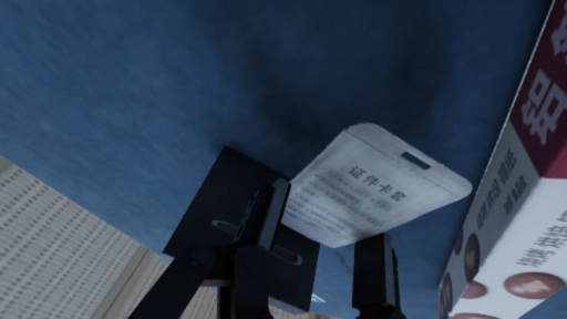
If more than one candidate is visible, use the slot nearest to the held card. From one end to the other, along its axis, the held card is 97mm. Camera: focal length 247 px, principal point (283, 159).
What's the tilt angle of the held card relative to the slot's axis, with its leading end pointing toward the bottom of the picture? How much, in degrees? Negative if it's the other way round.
-1
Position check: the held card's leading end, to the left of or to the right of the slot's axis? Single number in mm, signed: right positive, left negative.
20.7
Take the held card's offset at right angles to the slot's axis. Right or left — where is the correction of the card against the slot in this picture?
Left
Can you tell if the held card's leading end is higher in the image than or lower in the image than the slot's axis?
higher
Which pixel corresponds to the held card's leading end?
(298, 231)
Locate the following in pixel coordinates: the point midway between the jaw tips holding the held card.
(326, 217)
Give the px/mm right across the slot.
1.4
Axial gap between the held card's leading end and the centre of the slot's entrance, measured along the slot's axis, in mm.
17.8 mm
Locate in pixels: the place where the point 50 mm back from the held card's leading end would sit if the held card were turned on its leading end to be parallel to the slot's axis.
(344, 200)
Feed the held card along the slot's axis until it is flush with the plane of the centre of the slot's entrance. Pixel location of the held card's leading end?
(286, 238)
